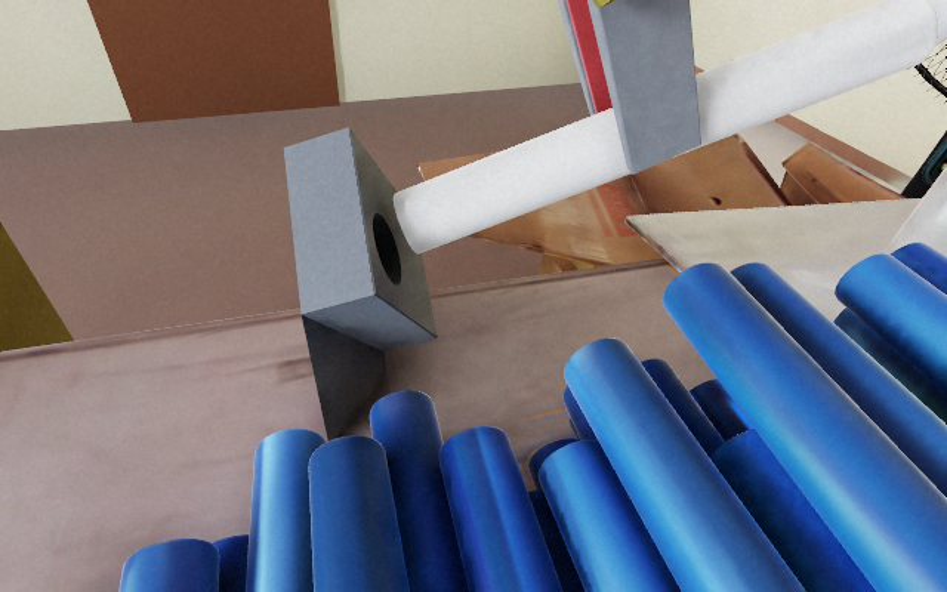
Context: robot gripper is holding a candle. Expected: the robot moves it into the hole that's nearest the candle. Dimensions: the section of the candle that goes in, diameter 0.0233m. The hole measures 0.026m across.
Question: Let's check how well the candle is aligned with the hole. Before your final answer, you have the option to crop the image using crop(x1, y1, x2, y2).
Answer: crop(280, 40, 660, 420)
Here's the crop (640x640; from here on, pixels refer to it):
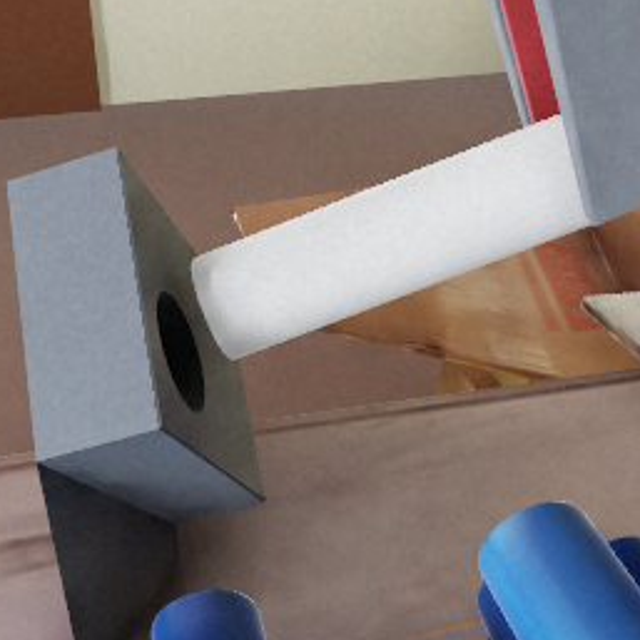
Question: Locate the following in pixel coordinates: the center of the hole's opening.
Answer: (182, 352)
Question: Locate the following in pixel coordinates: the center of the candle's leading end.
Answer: (211, 310)
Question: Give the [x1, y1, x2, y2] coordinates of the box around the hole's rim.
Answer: [156, 291, 205, 412]
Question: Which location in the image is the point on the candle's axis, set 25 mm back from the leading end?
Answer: (319, 269)
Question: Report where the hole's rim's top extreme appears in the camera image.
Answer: (163, 291)
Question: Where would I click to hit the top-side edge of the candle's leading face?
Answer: (191, 259)
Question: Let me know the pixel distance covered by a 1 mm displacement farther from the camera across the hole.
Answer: 1.3
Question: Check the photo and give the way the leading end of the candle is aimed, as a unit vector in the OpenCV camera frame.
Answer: [-0.94, 0.34, 0.10]
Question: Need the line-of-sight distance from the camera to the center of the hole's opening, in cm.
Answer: 18.4 cm
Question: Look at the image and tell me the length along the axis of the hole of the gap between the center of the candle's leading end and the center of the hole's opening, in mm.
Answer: 7
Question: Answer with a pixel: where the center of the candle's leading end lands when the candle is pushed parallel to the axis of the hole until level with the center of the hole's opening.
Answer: (183, 318)
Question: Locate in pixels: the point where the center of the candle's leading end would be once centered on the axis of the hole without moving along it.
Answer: (211, 344)
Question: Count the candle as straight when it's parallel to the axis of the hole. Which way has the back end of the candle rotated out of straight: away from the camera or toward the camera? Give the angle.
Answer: Away from the camera, 3°
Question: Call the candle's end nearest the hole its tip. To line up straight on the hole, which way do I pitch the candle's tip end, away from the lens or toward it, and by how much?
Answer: Away from the lens, 3°
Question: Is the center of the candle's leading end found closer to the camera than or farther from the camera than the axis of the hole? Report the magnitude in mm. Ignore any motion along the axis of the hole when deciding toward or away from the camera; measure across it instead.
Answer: 9 mm farther
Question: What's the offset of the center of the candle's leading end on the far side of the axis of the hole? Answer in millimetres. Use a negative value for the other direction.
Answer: 9
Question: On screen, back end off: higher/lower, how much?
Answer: Higher, 5°
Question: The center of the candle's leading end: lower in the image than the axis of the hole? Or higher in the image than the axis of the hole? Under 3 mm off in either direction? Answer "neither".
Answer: higher
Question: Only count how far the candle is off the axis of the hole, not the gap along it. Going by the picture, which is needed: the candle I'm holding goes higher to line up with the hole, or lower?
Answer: lower
